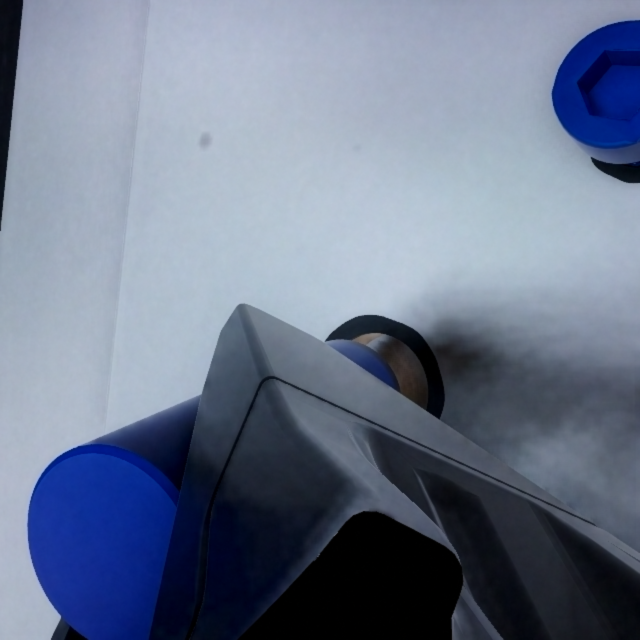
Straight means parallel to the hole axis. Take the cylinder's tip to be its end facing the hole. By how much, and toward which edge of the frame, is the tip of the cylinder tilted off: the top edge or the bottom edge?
10° toward the top edge
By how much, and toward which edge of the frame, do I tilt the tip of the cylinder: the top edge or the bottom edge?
10° toward the bottom edge
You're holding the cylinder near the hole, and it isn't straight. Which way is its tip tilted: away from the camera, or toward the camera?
away
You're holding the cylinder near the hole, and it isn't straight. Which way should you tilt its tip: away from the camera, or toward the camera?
toward
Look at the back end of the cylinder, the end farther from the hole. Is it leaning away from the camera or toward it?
Toward it
